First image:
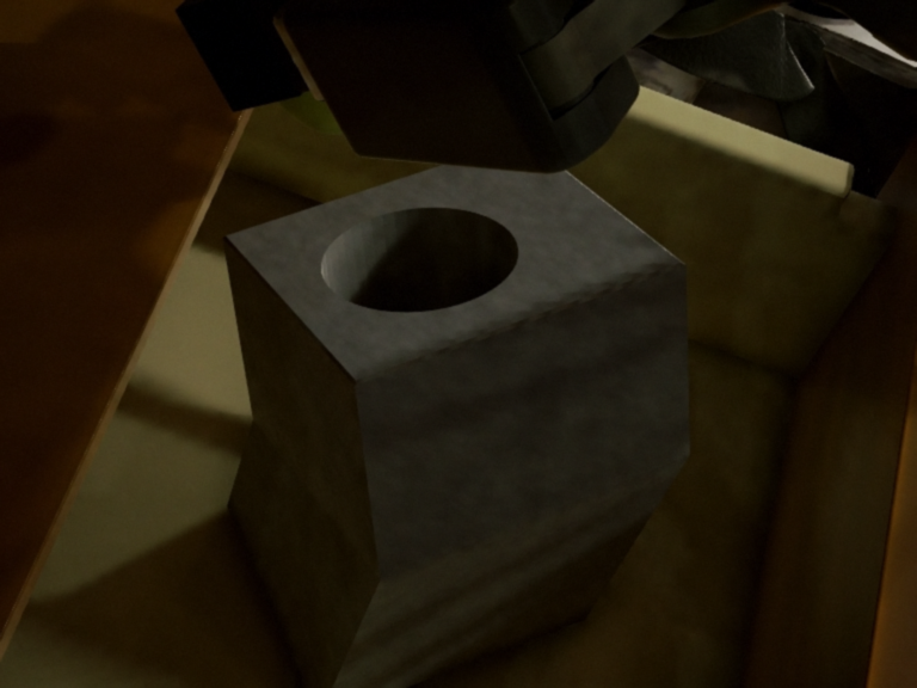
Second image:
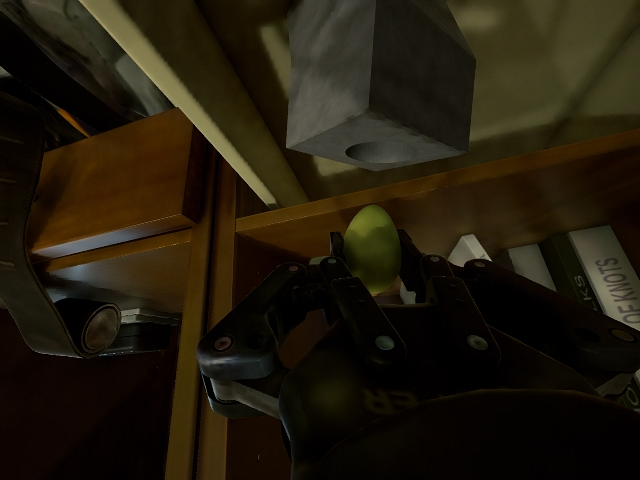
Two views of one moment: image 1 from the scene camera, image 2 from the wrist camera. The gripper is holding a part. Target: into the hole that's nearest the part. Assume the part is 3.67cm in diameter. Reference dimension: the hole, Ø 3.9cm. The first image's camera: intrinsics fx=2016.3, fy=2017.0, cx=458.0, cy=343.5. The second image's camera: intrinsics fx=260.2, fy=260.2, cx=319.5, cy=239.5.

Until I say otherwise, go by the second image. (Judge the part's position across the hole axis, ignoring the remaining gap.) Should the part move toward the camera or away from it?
toward
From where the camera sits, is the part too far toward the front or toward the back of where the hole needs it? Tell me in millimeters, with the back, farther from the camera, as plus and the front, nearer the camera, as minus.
+14 mm
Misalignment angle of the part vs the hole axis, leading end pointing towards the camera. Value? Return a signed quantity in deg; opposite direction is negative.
0
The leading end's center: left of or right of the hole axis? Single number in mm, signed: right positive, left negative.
-2
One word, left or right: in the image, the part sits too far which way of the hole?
left
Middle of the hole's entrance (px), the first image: (419, 257)
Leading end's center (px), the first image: (339, 129)
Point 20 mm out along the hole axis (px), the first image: (410, 169)
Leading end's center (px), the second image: (373, 204)
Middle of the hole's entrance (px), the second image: (381, 153)
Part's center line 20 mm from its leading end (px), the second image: (371, 237)
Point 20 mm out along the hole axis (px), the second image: (378, 190)
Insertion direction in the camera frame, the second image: [0.07, -1.00, -0.04]
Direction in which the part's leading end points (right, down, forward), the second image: [0.06, -1.00, -0.04]
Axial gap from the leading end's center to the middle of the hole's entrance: 26 mm
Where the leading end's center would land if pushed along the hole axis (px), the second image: (376, 160)
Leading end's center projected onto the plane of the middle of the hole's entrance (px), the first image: (353, 246)
